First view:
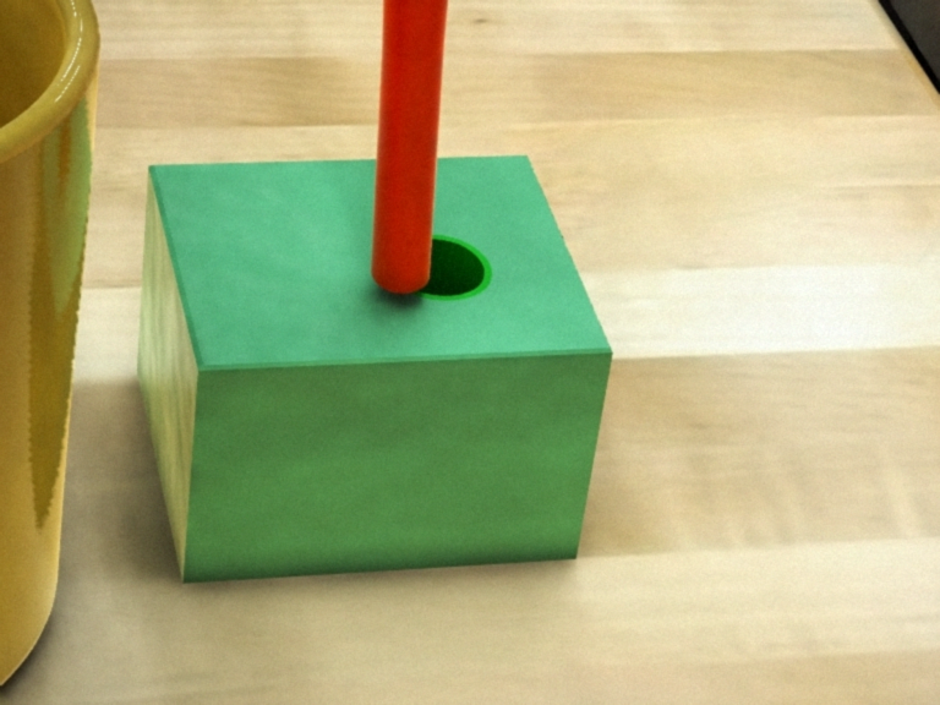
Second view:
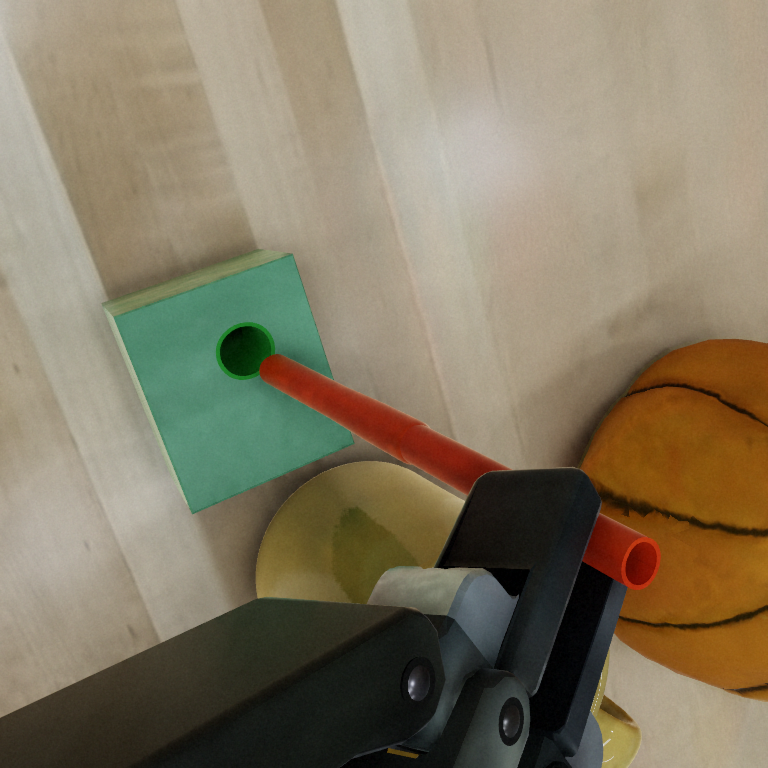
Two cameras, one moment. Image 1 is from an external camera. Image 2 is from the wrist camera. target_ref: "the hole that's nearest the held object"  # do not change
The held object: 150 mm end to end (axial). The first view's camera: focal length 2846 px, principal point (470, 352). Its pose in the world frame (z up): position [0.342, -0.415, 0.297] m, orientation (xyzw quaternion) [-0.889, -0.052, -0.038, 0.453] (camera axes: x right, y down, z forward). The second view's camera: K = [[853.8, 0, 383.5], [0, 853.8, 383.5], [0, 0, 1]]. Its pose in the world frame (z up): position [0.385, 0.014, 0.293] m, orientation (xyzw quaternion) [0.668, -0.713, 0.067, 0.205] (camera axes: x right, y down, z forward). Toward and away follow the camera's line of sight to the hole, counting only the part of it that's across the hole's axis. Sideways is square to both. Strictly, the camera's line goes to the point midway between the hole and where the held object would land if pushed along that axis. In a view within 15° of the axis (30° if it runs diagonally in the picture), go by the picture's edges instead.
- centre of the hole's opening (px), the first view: (437, 267)
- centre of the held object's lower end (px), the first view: (400, 272)
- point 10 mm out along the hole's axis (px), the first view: (444, 214)
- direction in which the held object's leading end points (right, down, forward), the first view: [-0.06, 0.74, 0.67]
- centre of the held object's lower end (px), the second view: (274, 369)
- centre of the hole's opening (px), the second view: (245, 351)
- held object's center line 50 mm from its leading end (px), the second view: (348, 408)
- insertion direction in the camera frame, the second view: [-0.38, -0.18, 0.91]
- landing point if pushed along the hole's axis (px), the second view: (271, 367)
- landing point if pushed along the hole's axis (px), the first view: (398, 290)
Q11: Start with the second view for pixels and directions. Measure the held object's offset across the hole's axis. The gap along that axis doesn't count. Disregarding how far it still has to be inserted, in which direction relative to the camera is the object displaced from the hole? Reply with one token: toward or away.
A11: away
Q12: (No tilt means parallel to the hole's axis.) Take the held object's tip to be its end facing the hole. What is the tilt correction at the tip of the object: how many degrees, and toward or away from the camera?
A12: 7° away from the camera
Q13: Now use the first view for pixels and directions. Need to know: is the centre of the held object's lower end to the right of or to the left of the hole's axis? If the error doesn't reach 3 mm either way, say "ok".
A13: left
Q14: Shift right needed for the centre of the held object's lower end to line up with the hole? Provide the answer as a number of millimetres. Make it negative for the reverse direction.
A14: 5.7
